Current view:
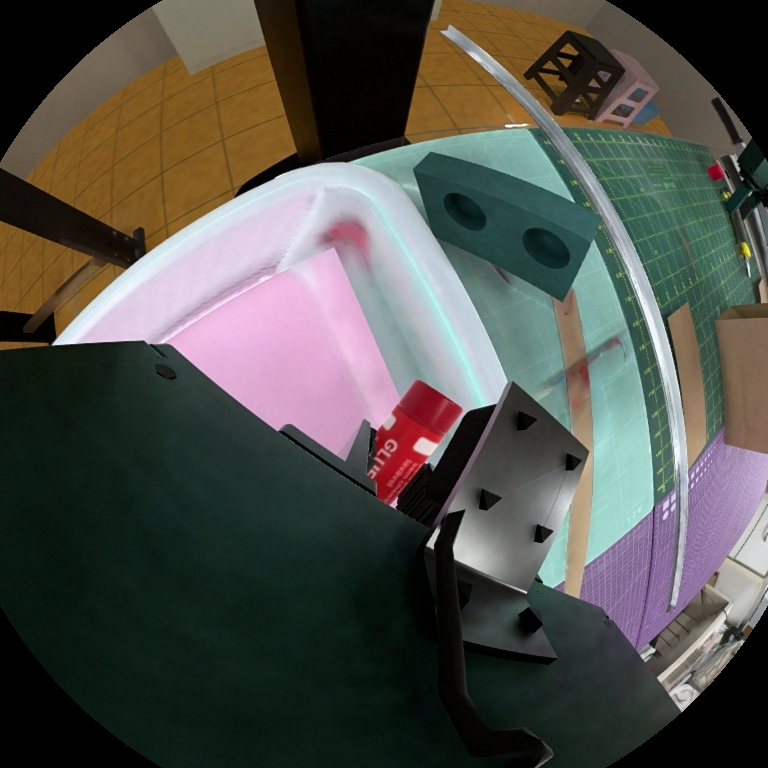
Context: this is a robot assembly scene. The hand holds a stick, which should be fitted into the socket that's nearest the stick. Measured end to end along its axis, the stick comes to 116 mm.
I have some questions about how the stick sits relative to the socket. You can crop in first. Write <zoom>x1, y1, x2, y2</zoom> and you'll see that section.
<zoom>270, 120, 740, 590</zoom>
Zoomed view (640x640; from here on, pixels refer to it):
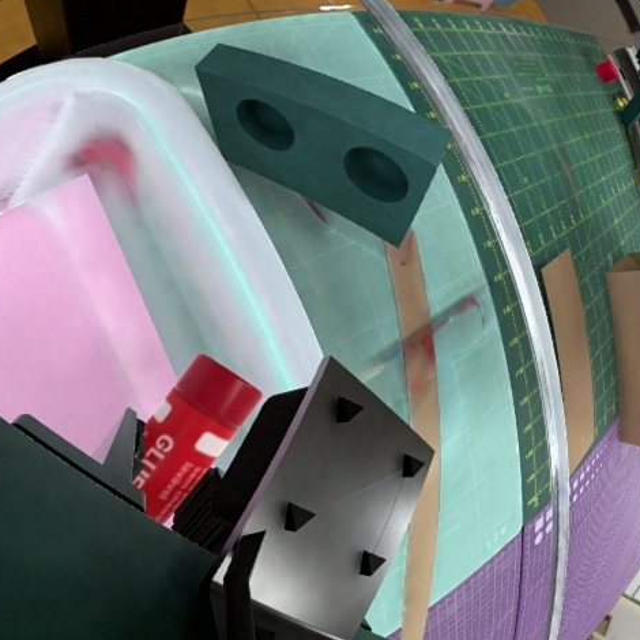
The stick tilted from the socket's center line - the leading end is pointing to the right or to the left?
left
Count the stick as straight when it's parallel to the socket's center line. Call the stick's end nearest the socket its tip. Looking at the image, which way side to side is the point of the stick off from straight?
Left
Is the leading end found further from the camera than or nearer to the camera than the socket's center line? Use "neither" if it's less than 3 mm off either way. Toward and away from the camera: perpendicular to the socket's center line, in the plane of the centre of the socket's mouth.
neither
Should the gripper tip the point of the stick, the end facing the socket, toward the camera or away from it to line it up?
Away from it
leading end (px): [232, 372]
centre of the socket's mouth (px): [375, 175]
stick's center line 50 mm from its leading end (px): [152, 489]
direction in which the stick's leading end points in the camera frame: [0.55, -0.84, -0.06]
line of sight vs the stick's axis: 89 degrees
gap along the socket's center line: 98 mm
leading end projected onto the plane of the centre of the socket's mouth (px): [364, 169]
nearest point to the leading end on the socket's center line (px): [244, 381]
